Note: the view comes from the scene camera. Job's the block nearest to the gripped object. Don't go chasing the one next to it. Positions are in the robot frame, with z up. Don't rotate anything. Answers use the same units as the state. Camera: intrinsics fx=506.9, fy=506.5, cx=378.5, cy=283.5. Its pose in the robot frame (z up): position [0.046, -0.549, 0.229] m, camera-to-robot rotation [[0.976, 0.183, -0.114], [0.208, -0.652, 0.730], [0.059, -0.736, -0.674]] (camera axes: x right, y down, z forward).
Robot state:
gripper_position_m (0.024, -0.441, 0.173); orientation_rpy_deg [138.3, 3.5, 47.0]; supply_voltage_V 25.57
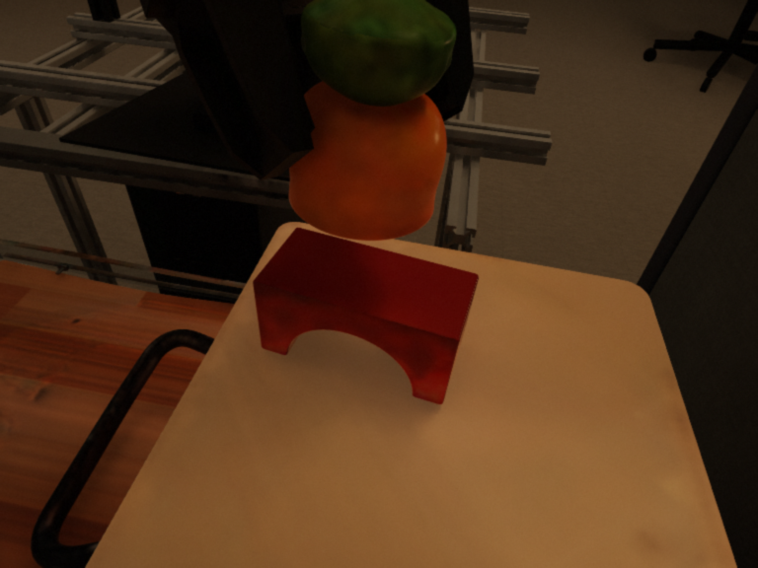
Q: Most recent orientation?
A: [138.3, 3.5, 47.0]

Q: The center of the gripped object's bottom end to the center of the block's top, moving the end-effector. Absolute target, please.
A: (0.027, -0.440, 0.146)

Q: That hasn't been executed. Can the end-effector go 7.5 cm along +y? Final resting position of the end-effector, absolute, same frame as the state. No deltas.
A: (0.024, -0.366, 0.173)
